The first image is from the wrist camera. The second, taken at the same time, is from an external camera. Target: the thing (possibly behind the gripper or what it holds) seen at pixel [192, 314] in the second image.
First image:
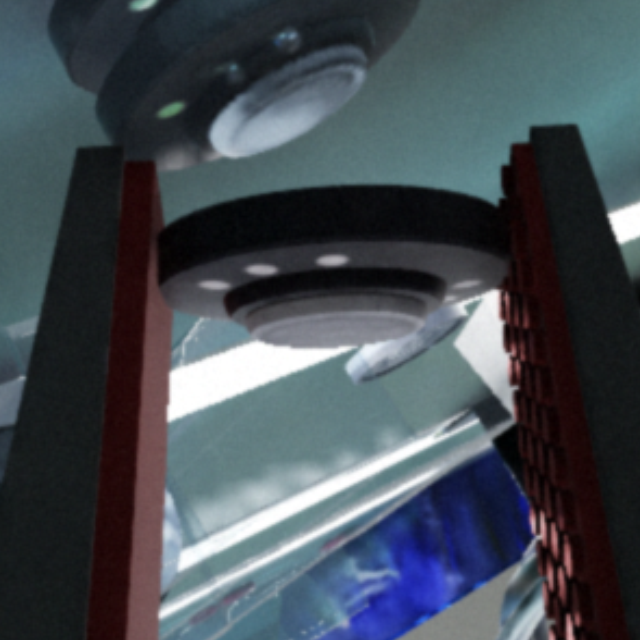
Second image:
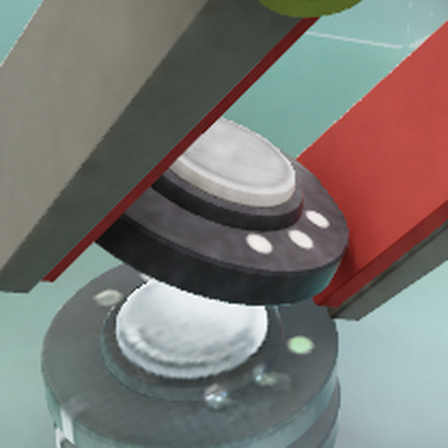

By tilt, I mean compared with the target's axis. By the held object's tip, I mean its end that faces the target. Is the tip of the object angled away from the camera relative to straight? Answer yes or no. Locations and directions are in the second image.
no
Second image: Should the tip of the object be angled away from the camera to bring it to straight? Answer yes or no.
yes
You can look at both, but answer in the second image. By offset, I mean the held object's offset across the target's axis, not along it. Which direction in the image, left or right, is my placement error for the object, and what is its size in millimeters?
Right, 1 mm
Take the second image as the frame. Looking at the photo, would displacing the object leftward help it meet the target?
Yes
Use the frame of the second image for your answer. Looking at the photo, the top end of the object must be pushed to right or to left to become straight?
left
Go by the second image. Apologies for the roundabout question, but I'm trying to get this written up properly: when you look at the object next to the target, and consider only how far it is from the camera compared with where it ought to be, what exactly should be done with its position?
Move it closer to the camera
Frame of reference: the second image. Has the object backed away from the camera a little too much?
Yes
